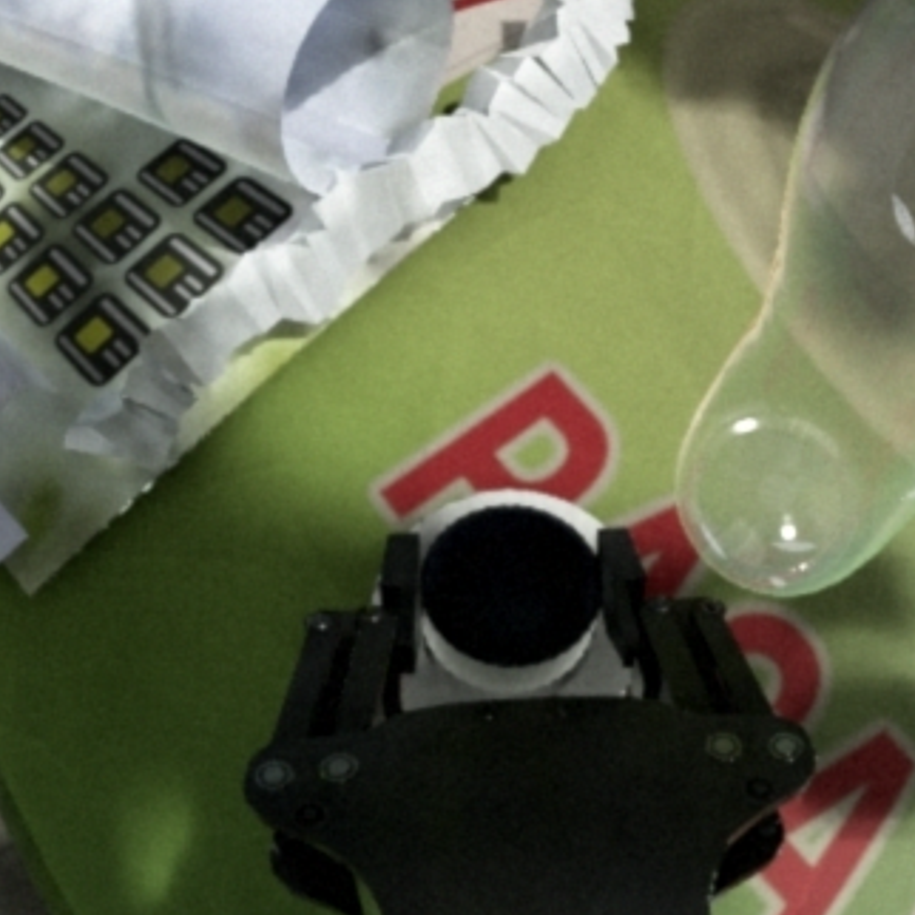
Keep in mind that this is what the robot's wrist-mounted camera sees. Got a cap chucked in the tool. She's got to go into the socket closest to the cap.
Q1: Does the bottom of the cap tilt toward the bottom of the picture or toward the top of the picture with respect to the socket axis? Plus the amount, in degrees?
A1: 10.8° down
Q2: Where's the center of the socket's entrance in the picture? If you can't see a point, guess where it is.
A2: (508, 617)
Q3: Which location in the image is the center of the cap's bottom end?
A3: (507, 615)
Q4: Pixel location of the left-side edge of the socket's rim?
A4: (418, 618)
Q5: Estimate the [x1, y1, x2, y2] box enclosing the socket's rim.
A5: [418, 533, 597, 705]
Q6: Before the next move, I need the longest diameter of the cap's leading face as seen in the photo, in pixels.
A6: 166
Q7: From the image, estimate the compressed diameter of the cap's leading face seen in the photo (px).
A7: 149
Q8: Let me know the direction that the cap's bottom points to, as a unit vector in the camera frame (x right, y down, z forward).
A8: [0.01, 0.68, 0.74]
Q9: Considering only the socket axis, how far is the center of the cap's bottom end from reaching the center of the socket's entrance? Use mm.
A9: Unclear from nearly end-on: roughly 0 to 18 mm. A look from the side would help.
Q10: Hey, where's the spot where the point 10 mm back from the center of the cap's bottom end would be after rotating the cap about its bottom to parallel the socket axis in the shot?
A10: (507, 605)
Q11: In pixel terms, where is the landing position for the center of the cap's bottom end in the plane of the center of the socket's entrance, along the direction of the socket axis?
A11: (507, 620)
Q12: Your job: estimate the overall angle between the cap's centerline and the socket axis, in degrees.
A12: 11.2
